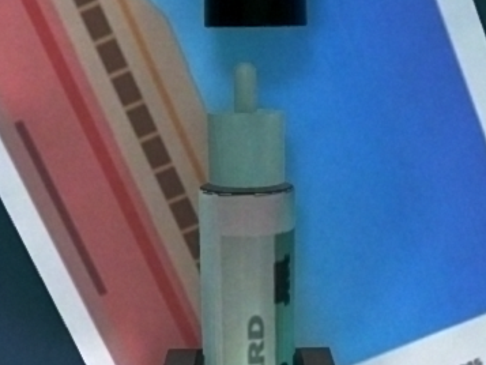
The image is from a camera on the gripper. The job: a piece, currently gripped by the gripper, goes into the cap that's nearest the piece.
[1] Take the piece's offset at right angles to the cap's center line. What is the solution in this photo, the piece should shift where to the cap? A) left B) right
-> B
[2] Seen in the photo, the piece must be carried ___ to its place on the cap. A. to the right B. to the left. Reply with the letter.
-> A
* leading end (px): (245, 62)
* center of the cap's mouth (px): (255, 26)
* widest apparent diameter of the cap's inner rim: 88 px
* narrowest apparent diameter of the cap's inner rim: 0 px
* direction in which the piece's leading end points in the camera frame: [-0.01, -0.97, -0.25]
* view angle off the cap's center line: 90 deg
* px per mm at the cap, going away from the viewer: 0.0
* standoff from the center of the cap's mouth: 5 mm
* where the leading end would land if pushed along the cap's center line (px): (244, 27)
